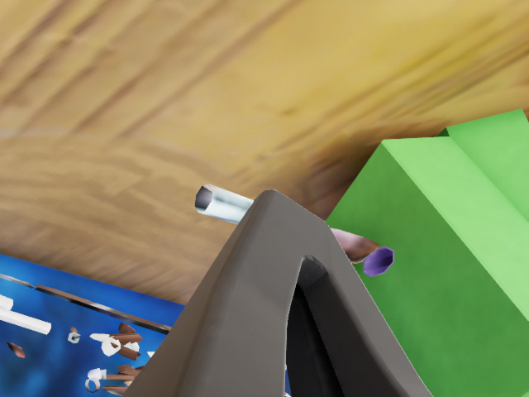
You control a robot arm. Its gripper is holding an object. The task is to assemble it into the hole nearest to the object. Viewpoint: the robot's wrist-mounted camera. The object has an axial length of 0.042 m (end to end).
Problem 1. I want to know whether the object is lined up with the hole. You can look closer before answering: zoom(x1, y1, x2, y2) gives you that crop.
zoom(330, 200, 430, 300)
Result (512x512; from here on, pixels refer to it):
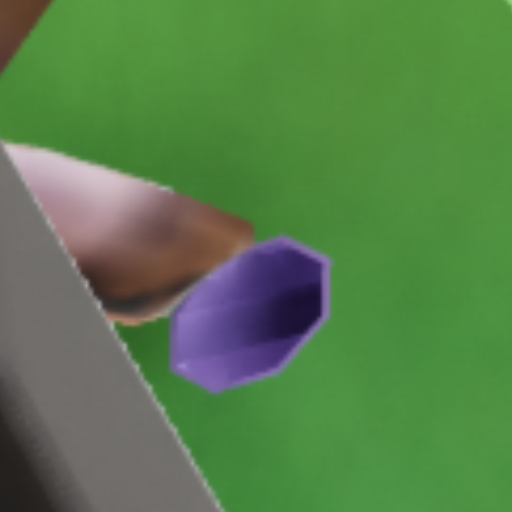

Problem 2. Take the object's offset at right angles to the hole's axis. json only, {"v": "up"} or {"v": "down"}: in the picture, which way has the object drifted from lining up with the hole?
{"v": "up"}

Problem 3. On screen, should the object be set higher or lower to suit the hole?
lower

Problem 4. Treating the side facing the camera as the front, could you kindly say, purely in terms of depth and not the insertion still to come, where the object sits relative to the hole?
In front of it

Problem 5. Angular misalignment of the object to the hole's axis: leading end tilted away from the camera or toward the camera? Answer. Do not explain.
Away

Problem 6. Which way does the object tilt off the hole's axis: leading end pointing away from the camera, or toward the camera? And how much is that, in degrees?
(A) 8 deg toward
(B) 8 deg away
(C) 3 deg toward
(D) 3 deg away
B
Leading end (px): (206, 283)
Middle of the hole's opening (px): (247, 315)
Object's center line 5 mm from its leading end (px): (124, 255)
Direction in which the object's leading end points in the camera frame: [0.74, 0.27, 0.62]
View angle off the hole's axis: 43 deg
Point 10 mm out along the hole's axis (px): (69, 357)
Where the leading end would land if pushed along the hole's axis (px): (250, 273)
